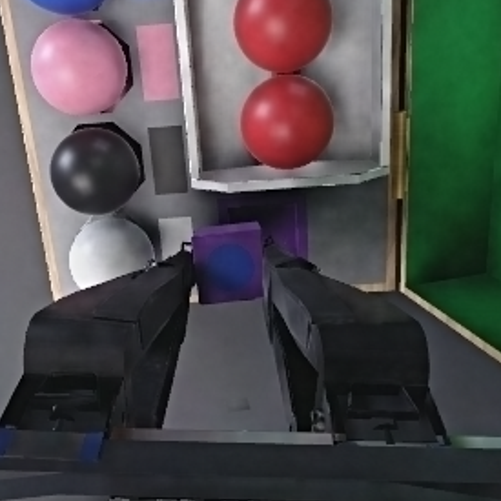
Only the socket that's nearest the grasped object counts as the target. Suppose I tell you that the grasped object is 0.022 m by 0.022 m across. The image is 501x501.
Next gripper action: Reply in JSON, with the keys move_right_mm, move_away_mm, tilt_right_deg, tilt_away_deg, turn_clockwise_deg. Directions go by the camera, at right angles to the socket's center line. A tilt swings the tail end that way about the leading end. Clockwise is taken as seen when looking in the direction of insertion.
{"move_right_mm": 12.3, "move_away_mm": -2.4, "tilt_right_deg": -1, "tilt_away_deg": 10, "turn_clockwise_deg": 3}
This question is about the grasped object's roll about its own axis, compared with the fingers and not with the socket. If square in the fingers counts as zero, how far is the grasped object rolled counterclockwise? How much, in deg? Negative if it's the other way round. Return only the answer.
+7
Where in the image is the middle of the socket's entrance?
(263, 238)
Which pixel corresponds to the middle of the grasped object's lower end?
(230, 255)
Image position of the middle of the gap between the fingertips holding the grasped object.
(229, 250)
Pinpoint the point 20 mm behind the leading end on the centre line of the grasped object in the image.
(230, 266)
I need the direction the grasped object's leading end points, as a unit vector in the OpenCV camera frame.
[0.03, -0.11, 0.99]
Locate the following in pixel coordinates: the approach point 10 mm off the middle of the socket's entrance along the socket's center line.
(265, 247)
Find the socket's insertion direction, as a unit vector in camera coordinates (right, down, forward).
[0.03, -0.28, 0.96]
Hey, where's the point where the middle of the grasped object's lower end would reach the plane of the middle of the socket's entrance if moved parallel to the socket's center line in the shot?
(230, 246)
